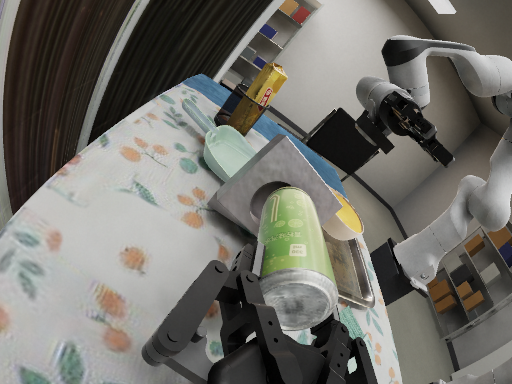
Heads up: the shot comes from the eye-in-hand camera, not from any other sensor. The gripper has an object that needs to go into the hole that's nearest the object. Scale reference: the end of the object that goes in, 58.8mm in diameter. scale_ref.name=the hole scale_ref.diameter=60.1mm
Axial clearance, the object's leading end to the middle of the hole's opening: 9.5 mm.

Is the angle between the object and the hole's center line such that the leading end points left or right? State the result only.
right
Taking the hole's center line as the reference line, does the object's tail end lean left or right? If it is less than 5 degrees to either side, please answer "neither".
left
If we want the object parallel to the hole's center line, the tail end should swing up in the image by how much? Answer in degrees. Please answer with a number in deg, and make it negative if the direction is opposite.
+3
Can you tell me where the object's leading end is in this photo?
x=288, y=209
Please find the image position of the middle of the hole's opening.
x=275, y=206
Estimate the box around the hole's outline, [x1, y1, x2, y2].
[249, 181, 300, 230]
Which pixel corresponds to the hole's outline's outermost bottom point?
x=275, y=230
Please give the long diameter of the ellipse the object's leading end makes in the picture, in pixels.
49 px
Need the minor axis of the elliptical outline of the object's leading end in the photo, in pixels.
44 px
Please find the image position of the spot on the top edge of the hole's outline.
x=276, y=181
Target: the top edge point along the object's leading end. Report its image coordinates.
x=289, y=186
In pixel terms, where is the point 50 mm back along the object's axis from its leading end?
x=290, y=232
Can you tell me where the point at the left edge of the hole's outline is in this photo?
x=249, y=208
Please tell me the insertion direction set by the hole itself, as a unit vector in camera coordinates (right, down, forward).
[-0.15, -0.30, 0.94]
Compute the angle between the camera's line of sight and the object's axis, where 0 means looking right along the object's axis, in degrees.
25 degrees
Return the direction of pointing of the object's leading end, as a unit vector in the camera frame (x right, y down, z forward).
[0.10, -0.36, 0.93]
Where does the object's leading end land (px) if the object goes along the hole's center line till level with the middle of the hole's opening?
x=286, y=206
